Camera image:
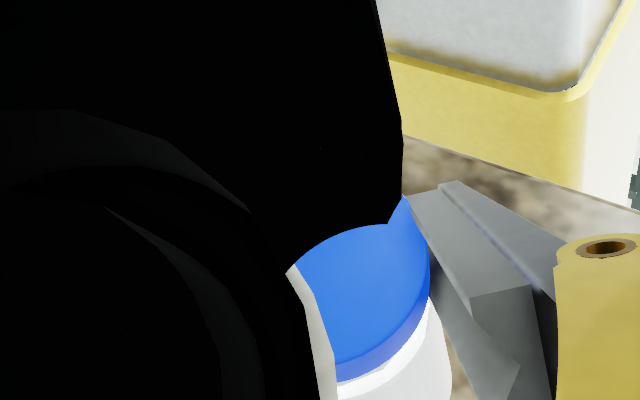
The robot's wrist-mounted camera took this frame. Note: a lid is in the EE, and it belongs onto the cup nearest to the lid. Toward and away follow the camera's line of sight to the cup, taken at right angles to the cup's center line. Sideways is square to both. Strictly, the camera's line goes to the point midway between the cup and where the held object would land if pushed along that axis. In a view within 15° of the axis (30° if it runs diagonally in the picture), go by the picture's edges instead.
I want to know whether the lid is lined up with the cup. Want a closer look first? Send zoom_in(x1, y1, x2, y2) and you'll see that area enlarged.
zoom_in(120, 10, 510, 400)
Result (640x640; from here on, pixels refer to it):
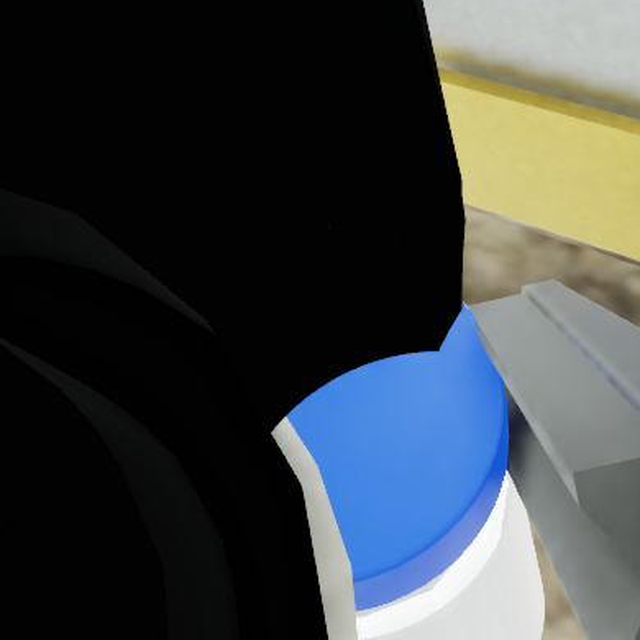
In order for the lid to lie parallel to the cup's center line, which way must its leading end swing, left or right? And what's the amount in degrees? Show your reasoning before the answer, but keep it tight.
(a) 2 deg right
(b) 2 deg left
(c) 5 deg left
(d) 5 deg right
Leading end at (330, 439)
10 mm back along its center line: (317, 404)
If it were straight, that would be at (308, 404)
The difference has a component of 7.0 px right
At about 8.23 px/mm, that's 7.0 / 8.23 = 0.9 mm
Its top leans asin(0.9 / 10) = 5° that way, so its leading end points left
=> d
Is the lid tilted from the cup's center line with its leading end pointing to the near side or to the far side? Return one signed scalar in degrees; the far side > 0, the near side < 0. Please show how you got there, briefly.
If it were straight, the lid would be seen about 31° from end-on
It's seen about 27° from end-on
Its top leans 31 - 27 = 4° to the near side, so its leading end points to the far side
=> 4
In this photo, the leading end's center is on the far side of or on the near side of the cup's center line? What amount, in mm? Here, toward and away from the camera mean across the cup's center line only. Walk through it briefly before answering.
Leading end at (330, 439), cup at (354, 483)
Gap along the axis ≈ 10.4 mm
Pushed straight on, it lands at (350, 473)
Its miss has a component of 11.3 px to the far side
Scale that way ≈ 6.54 px/mm
Offset = 11.3 / 6.54 = 1.7 mm
=> far side, 1.7 mm
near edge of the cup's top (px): (428, 604)
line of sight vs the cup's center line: 28 deg
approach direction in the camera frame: [0.27, 0.53, 0.81]
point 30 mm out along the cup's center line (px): (290, 377)
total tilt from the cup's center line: 6 deg
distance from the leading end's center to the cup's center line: 1.7 mm
